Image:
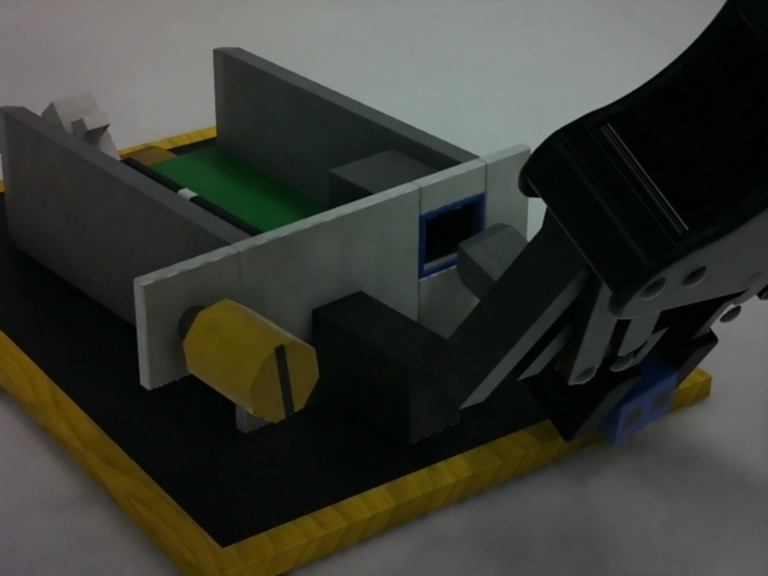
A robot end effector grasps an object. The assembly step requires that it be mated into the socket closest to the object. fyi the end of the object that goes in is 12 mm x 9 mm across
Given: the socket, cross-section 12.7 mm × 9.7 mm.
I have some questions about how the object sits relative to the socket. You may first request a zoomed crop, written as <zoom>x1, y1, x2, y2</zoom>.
<zoom>380, 160, 530, 310</zoom>
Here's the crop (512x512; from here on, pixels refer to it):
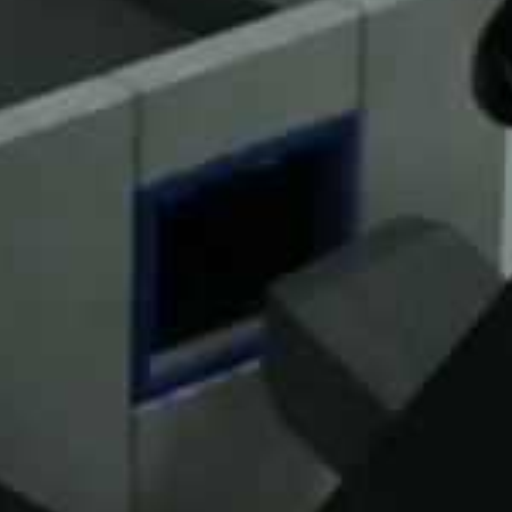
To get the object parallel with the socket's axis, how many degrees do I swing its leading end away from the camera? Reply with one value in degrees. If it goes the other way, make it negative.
+9.3
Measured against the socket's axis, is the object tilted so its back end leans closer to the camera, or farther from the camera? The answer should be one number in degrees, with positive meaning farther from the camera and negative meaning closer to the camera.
+9.3
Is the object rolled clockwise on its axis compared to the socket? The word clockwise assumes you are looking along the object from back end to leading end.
No
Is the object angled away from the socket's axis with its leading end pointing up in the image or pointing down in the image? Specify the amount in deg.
Up, 15.1°
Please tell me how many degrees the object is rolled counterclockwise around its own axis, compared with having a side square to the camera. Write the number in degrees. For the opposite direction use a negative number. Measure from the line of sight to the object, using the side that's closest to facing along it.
-32.1
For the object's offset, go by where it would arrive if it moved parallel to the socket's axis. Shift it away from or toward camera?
Toward
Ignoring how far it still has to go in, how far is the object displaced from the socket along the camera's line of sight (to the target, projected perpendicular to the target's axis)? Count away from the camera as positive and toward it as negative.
+3.0 mm
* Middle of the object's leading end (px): x=330, y=288
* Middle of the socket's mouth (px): x=246, y=258
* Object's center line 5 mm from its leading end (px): x=385, y=342
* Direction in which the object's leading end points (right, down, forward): [-0.60, -0.62, 0.52]
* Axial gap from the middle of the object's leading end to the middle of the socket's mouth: 4.0 mm
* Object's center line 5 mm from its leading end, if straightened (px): x=391, y=319
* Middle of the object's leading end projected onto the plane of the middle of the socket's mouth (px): x=282, y=264
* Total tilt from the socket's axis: 17.7°
